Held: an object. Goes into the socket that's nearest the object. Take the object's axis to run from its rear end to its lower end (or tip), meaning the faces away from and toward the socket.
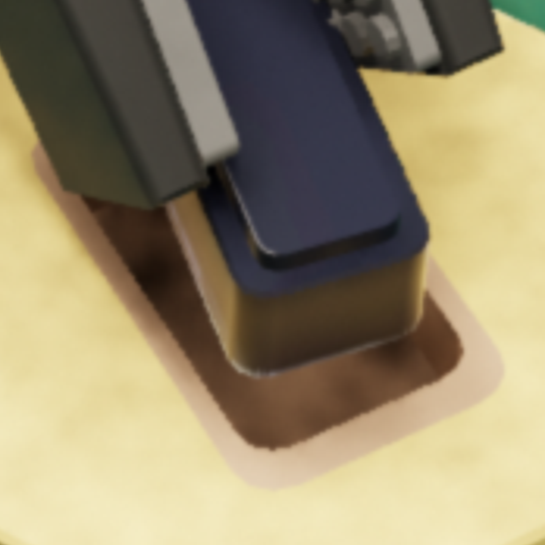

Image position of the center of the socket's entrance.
[264, 259]

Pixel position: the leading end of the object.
[270, 209]

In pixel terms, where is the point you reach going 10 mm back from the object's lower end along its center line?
[275, 130]

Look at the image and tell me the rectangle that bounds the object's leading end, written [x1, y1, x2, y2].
[114, 39, 430, 389]

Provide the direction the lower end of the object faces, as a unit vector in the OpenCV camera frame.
[-0.05, 0.62, 0.79]

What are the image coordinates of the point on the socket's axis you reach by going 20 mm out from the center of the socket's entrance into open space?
[267, 85]

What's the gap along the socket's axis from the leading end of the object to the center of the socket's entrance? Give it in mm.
5.9 mm

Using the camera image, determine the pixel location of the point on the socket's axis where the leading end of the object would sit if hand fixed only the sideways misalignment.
[264, 209]

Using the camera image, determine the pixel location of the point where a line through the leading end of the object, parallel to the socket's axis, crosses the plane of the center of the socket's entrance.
[269, 259]

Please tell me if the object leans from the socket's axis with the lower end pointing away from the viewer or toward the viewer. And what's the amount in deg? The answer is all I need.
Away, 4.3°

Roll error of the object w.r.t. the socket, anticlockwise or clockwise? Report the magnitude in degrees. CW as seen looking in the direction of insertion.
Clockwise, 8.7°

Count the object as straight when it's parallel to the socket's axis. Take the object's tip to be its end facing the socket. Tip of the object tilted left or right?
Left

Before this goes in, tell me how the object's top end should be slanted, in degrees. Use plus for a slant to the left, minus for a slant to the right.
+1.6°
